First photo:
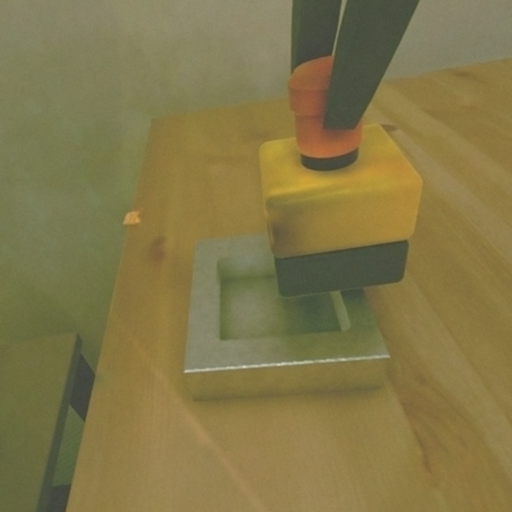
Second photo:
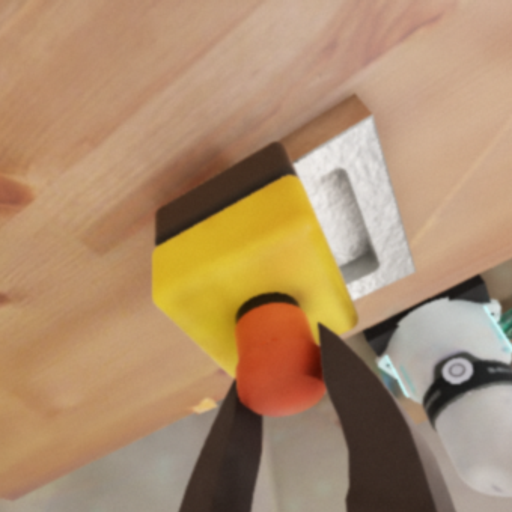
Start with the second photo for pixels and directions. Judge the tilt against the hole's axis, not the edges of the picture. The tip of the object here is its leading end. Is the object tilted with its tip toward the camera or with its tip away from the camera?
It's tilted 5° with its tip toward the camera.

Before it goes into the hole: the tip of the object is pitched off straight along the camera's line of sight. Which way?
Toward the lens

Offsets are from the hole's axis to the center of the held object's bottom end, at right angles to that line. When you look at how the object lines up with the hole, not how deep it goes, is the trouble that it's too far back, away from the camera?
No

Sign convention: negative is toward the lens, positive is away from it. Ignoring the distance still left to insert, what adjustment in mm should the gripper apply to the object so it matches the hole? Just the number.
31.5

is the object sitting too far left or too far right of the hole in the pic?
too far left
